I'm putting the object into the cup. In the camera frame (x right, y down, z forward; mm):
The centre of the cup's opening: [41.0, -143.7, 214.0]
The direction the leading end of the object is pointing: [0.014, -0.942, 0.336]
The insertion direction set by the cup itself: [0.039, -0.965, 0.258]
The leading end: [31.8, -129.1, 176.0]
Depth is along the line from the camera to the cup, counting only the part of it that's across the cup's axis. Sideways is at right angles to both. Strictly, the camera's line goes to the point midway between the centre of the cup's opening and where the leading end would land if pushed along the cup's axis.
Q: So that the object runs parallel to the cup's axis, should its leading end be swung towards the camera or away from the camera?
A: Towards

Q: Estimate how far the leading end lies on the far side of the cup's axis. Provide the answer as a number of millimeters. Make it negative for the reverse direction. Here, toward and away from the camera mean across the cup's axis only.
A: -33.8

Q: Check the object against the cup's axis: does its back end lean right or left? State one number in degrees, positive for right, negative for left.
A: 2

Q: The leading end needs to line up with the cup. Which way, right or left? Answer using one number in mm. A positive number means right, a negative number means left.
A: 1.9
